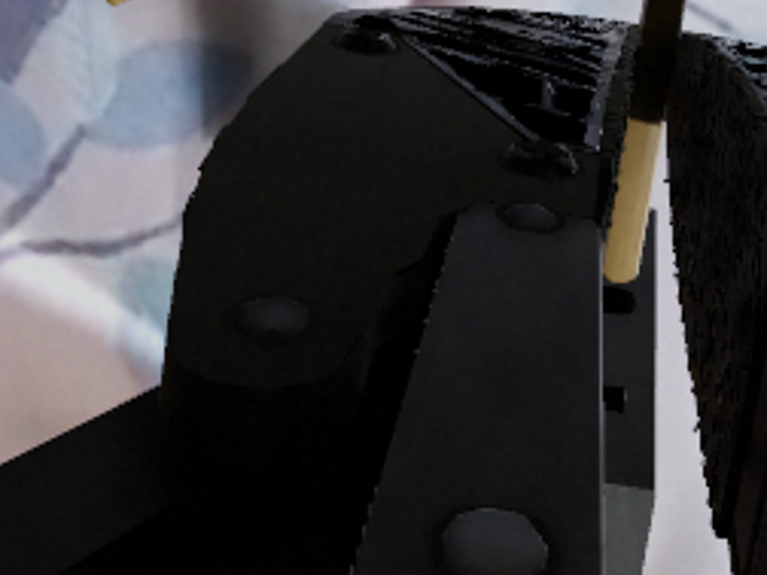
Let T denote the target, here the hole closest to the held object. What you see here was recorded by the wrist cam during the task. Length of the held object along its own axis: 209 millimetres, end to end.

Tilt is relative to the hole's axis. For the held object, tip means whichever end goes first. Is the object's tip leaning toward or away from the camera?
It's leaning toward the camera.
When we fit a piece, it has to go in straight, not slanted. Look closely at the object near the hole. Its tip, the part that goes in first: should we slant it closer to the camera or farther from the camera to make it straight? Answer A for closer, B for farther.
B
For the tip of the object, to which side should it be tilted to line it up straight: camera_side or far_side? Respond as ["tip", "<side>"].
["tip", "far_side"]
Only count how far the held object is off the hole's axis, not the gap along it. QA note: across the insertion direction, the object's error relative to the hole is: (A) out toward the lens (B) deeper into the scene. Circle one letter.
A
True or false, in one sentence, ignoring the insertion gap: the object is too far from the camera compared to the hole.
False, it is not too far from the camera.
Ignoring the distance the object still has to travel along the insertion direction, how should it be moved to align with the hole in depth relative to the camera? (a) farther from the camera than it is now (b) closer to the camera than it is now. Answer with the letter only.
a
